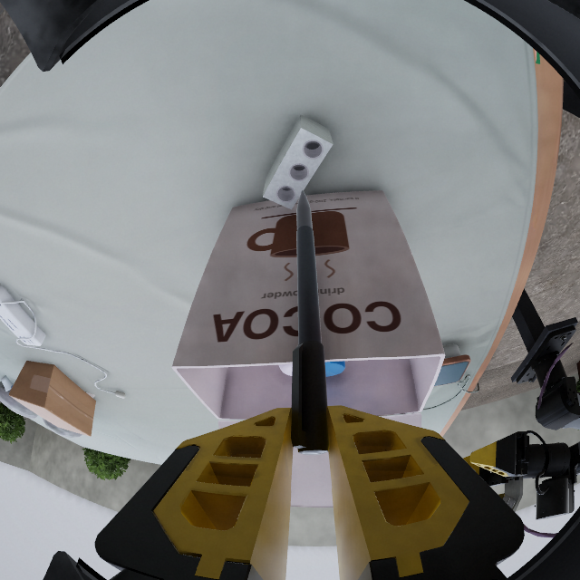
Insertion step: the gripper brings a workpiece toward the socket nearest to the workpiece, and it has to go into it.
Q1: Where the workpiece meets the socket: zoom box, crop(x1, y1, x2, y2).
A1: crop(250, 140, 350, 240)
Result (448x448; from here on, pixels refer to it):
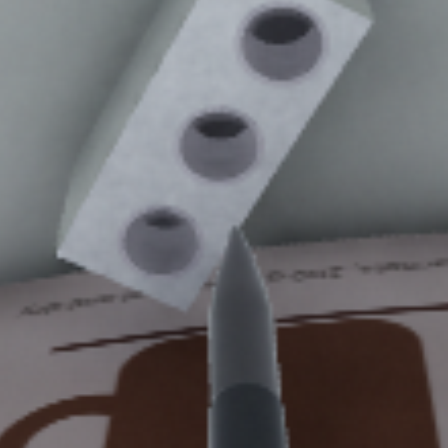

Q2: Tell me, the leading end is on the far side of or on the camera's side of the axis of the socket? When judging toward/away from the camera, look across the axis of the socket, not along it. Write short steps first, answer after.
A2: Leading end at [235, 226], socket at [218, 146]
Gap along the axis ≈ 21.7 mm
Pushed straight in, it lands at [235, 163]
Its miss has a component of 16.1 px away from the camera
Scale that way ≈ 5.78 px/mm
Offset = 16.1 / 5.78 = 2.8 mm
Answer: Far side

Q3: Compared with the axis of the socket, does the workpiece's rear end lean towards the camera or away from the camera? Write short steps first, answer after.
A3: Leading end at [235, 226]
30 mm back along its center line: [242, 352]
If it were straight, that would be at [235, 339]
The difference has a component of 12.7 px away from the camera
At about 6.79 px/mm, that's 12.7 / 6.79 = 1.9 mm
Its rear end leans asin(1.9 / 30) = 4° that way, so its leading end points towards the camera
Answer: Away
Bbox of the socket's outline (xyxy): [179, 112, 257, 180]
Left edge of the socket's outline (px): [179, 146]
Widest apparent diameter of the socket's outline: 79 px
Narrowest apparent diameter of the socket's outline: 69 px
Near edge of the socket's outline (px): [218, 111]
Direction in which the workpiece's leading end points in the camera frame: [0.01, -0.77, 0.64]
